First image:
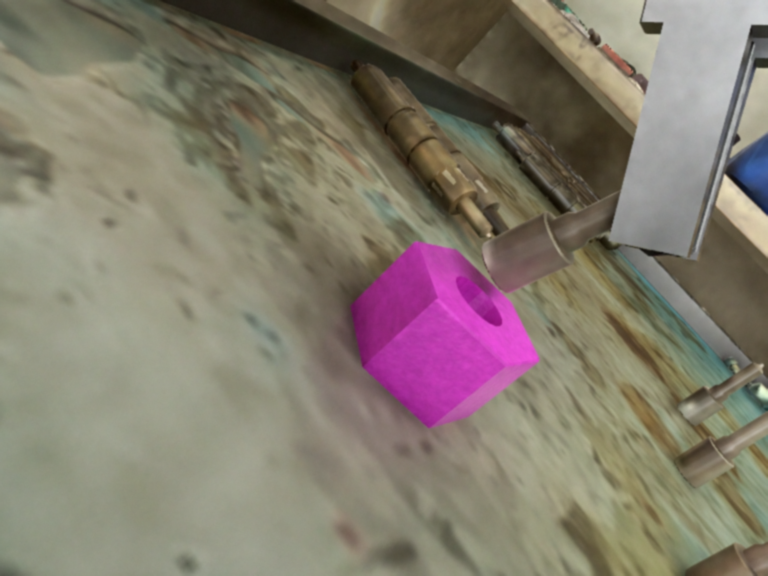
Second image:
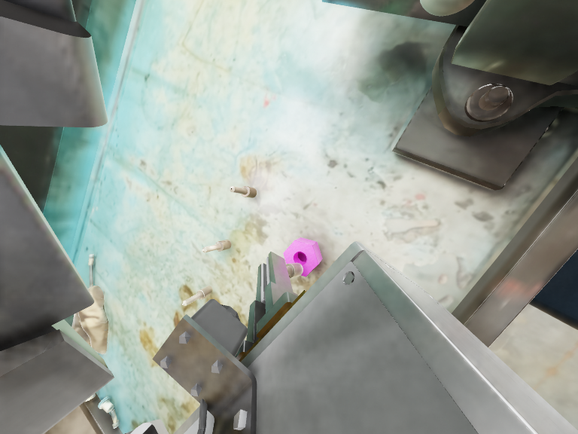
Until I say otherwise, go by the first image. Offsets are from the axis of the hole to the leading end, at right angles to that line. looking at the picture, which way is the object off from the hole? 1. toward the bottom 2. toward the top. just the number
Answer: 2
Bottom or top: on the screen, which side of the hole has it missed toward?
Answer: top
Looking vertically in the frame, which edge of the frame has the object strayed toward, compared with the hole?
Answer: The top edge
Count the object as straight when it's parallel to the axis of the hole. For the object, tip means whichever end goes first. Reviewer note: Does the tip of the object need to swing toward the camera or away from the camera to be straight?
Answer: The tip needs to swing 5° toward the camera.
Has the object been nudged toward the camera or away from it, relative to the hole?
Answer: Away from it
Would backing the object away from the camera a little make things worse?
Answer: Yes
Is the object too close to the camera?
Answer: No.
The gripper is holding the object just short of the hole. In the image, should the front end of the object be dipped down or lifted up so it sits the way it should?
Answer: down
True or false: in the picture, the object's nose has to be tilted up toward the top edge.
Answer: False
